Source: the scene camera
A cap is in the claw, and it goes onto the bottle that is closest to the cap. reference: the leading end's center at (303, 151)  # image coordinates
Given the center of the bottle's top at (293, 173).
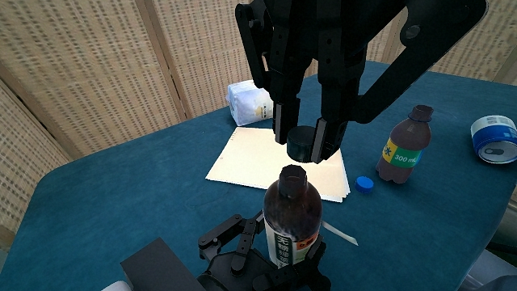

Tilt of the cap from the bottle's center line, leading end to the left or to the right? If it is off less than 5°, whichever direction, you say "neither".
neither
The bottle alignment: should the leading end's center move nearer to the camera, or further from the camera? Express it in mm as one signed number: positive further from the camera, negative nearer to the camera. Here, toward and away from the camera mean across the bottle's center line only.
-5
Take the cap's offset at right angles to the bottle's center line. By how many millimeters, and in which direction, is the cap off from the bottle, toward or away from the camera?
5 mm away from the camera
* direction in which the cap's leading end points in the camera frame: [0.06, 0.79, 0.61]
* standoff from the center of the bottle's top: 23 mm
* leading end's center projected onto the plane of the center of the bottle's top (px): (302, 169)
